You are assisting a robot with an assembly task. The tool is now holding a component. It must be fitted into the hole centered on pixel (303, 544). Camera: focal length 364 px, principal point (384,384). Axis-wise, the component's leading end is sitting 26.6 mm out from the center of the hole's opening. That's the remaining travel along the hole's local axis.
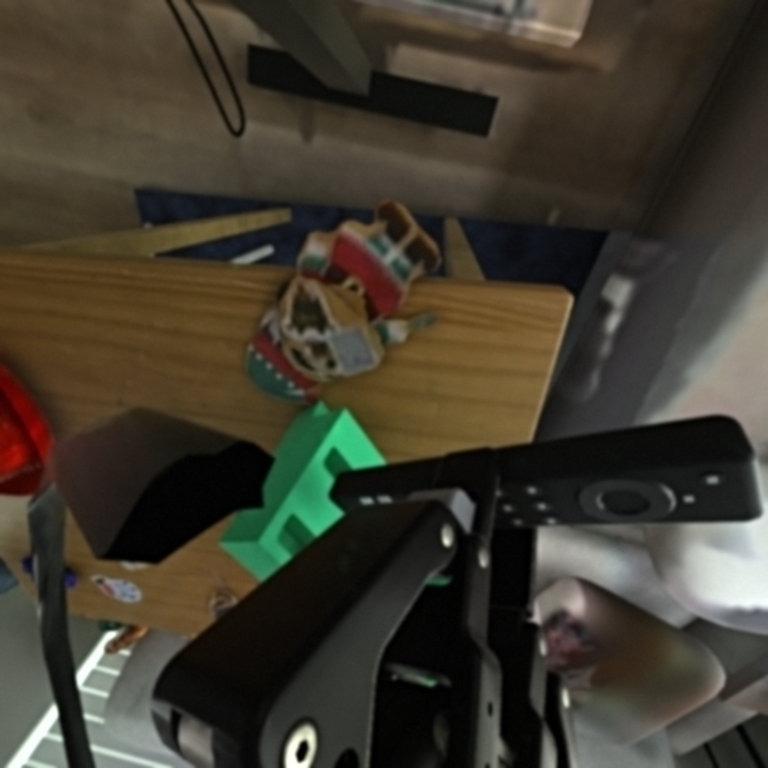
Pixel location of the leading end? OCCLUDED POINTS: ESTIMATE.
(347,501)
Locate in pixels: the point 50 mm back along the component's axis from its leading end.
(432,494)
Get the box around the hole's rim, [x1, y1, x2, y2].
[274, 511, 328, 578]
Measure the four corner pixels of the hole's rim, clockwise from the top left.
(292,511), (328,549), (314,578), (274,539)
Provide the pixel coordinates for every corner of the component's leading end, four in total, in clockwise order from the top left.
(335,471), (369,504), (359,530), (323,497)
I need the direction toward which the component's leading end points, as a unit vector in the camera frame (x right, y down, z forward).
[-0.78, 0.25, 0.57]
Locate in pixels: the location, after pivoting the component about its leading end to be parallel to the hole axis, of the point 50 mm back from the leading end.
(432,493)
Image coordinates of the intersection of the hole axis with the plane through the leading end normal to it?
(340,544)
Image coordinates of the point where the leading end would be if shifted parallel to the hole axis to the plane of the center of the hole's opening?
(312,504)
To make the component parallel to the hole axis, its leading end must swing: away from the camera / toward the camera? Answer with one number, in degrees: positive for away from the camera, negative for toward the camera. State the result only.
-1
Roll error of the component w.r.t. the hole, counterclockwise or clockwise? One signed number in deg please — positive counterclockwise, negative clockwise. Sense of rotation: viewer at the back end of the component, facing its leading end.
6
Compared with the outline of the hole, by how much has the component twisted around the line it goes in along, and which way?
Anticlockwise, 6°.
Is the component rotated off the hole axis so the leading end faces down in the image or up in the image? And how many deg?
Up, 1°
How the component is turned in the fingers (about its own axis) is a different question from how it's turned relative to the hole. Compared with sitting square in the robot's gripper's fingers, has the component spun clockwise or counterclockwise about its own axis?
Counterclockwise
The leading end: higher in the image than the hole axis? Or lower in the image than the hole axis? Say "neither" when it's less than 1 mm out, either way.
Higher
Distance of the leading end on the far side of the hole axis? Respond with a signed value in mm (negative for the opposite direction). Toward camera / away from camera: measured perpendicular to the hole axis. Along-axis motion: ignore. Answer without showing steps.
6
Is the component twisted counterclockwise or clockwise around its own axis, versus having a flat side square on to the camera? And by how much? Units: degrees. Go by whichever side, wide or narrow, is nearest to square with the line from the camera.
Clockwise, 36°
